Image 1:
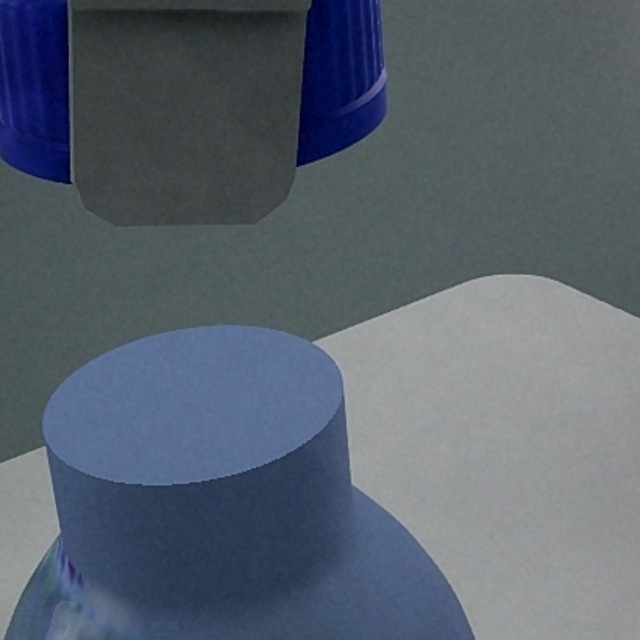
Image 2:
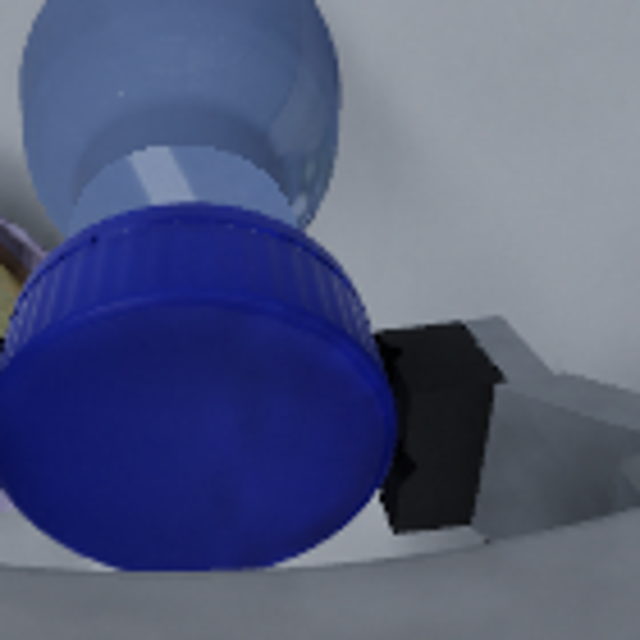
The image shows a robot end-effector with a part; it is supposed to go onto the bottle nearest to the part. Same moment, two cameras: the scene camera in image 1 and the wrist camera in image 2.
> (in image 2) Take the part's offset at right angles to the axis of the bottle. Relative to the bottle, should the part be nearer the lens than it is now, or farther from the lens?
Farther
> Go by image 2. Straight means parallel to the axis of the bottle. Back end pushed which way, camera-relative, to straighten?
Away from the camera.
